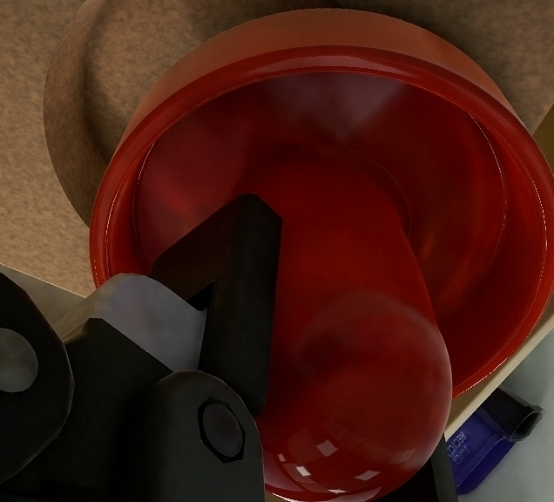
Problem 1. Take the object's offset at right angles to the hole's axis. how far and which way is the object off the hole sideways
22 mm right

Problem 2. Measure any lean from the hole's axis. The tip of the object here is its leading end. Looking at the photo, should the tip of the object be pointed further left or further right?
It should be pointed further right.
